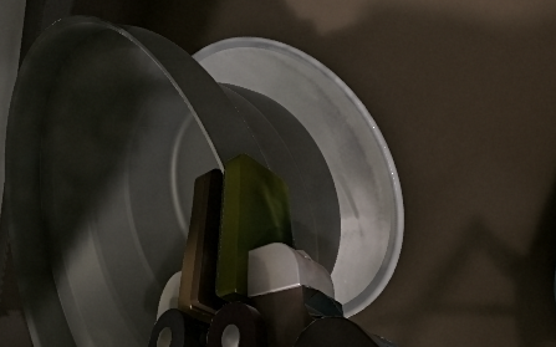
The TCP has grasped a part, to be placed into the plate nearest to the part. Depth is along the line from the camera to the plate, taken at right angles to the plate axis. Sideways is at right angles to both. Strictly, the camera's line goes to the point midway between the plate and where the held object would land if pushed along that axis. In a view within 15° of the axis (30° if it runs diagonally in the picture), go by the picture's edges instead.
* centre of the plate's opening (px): (247, 182)
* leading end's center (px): (241, 194)
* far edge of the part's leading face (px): (185, 223)
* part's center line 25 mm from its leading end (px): (216, 204)
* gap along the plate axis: 14.0 mm
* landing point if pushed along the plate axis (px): (253, 187)
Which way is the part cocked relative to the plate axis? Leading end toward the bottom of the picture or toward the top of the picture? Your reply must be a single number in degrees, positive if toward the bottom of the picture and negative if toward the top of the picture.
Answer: 5
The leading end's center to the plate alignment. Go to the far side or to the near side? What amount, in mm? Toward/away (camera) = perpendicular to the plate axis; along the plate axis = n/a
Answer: 2.6 mm to the far side
